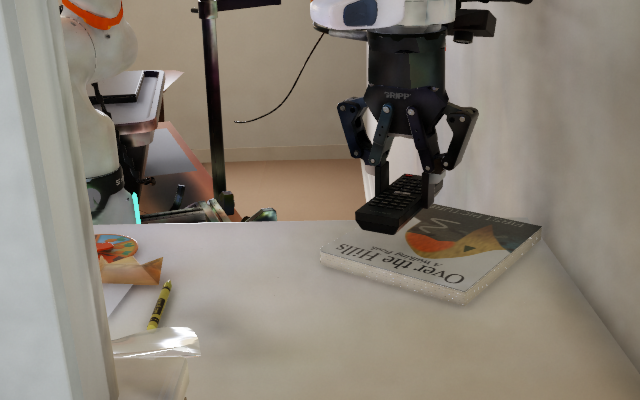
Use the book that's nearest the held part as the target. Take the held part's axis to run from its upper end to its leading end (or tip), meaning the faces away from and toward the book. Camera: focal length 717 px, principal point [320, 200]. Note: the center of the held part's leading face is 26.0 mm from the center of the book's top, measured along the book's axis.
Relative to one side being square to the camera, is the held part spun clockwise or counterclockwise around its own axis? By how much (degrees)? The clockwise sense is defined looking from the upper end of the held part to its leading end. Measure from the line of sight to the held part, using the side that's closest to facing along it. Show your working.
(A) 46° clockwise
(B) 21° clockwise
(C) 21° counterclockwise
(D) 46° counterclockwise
Across its leading end, its midline runs from [385, 208] to [417, 214]
Square to the camera, that would run from [383, 211] to [419, 212]
So it's rolled about 21° clockwise
=> B
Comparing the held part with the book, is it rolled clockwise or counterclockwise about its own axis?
counterclockwise
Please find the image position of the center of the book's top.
[432, 237]
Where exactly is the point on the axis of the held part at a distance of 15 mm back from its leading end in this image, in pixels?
[401, 197]
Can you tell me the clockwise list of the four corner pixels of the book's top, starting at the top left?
[316, 249], [409, 198], [542, 226], [465, 291]
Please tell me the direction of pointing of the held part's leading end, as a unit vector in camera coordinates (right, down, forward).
[0.02, 0.94, 0.35]
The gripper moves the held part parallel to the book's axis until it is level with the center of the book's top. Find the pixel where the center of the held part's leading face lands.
[401, 235]
